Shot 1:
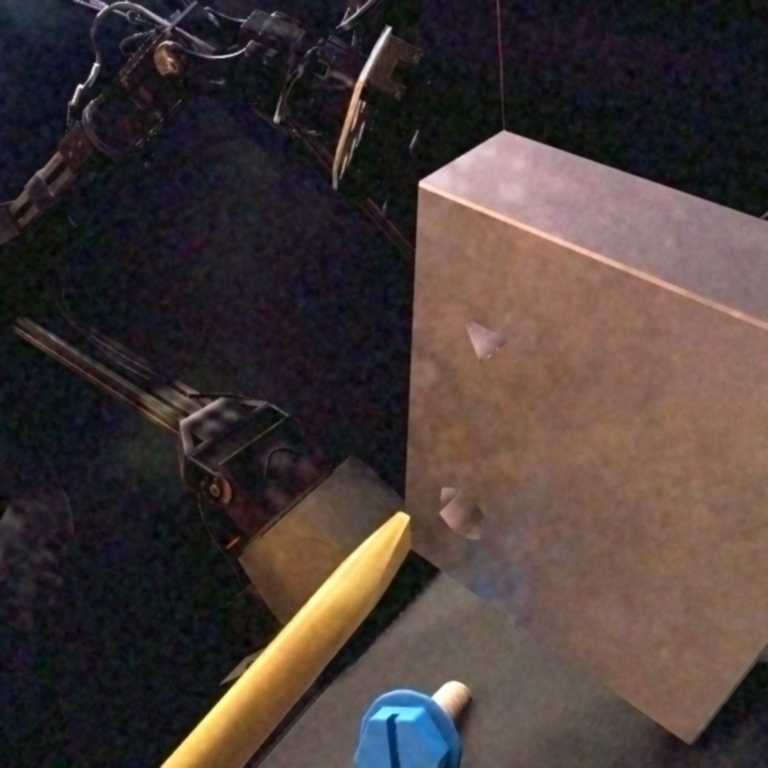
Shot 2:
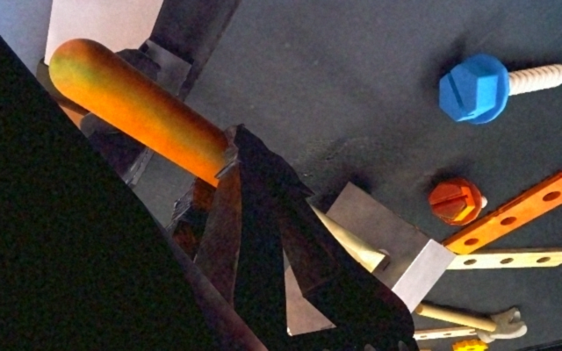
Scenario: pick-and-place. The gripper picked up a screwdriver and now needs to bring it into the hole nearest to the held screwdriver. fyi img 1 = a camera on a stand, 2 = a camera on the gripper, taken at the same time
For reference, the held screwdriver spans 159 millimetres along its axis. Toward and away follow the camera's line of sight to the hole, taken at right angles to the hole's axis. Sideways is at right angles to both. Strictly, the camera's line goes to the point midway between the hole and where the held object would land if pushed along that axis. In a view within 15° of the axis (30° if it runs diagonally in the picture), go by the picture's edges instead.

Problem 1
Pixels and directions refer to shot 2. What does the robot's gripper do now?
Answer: Swing the screwdriver's back end 5° down in the image, pivoting on its leading end. Shift the screwdriver 8 mm away from the camera. Then push it straight in.
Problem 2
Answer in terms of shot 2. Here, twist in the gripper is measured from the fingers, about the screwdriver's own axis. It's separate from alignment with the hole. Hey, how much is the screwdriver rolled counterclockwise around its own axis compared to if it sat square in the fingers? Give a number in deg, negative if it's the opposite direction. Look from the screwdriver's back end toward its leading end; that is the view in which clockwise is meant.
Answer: +30
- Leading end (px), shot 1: (406, 528)
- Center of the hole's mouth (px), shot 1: (460, 513)
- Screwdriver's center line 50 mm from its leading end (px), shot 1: (251, 709)
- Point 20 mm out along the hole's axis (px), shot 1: (406, 571)
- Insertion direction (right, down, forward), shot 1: [0.64, -0.53, 0.56]
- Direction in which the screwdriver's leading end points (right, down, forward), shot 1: [0.61, -0.60, 0.51]
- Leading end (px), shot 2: (376, 263)
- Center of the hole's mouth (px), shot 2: (379, 262)
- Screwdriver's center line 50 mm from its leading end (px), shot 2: (311, 220)
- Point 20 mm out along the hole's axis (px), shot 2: (356, 250)
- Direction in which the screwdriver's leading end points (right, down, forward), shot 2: [0.74, 0.52, 0.43]
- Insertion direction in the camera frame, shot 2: [0.77, 0.44, 0.46]
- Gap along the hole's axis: 10 mm
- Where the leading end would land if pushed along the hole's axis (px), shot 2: (388, 268)
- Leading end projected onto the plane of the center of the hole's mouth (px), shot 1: (434, 499)
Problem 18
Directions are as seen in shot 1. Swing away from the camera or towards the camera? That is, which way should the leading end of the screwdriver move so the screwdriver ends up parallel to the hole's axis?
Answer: Away
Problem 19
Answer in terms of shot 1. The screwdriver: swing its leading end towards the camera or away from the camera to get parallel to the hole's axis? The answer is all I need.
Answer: Away
